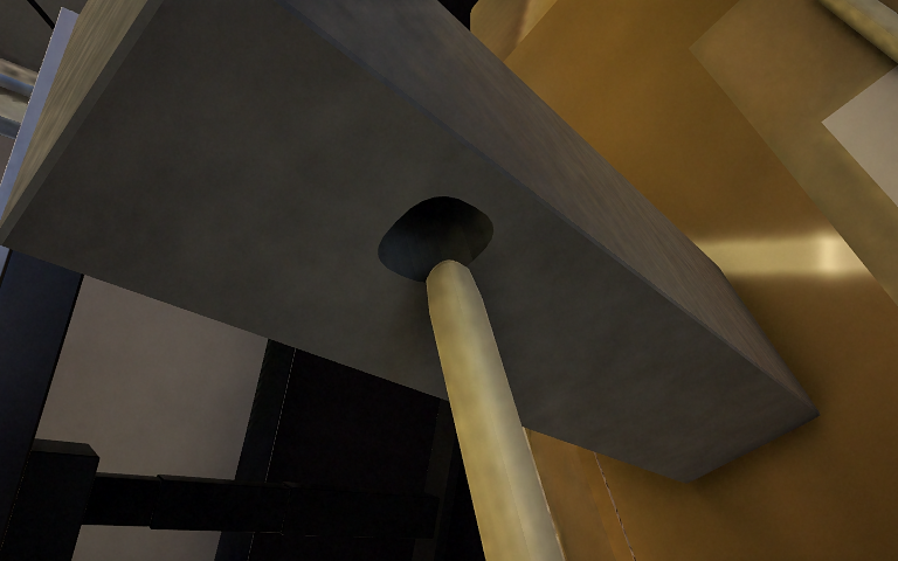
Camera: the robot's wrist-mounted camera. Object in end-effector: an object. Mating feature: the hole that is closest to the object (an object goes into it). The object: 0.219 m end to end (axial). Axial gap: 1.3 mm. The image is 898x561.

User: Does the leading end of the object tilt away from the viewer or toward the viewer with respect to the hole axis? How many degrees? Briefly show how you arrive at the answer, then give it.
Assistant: If it were straight, the object would be seen about 49° from end-on
It's seen about 56° from end-on
Its back end leans 56 - 49 = 7° away from the viewer, so its leading end points toward the viewer
=> 7° toward
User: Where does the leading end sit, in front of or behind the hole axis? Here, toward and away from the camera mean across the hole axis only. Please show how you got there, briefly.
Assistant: Leading end at (446, 269), hole at (436, 242)
Gap along the axis ≈ 1.3 mm
Pushed straight in, it lands at (442, 257)
Its miss has a component of 15.9 px away from the viewer
Scale that way ≈ 9.23 px/mm
Offset = 15.9 / 9.23 = 1.7 mm
=> behind
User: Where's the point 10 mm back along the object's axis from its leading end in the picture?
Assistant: (479, 392)
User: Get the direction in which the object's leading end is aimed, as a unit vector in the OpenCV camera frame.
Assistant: [-0.22, -0.81, 0.54]
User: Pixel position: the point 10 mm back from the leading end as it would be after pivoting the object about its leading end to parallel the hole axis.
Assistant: (479, 383)
